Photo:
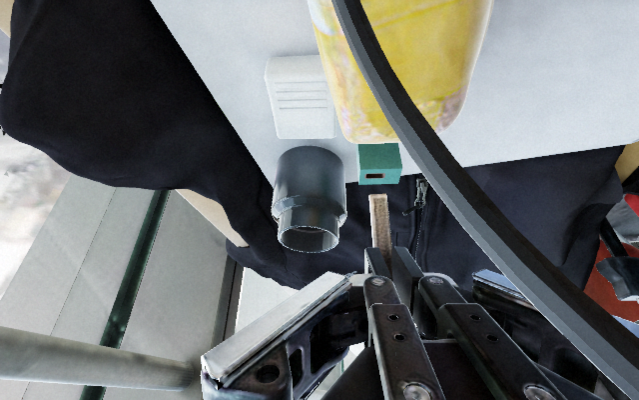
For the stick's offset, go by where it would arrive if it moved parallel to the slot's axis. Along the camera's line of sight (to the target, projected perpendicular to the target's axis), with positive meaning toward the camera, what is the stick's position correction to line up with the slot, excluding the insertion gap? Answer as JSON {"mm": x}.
{"mm": -2}
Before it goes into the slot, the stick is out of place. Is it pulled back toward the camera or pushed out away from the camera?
Pulled back
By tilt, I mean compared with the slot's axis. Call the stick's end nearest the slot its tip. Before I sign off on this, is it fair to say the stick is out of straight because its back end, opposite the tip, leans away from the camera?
Yes
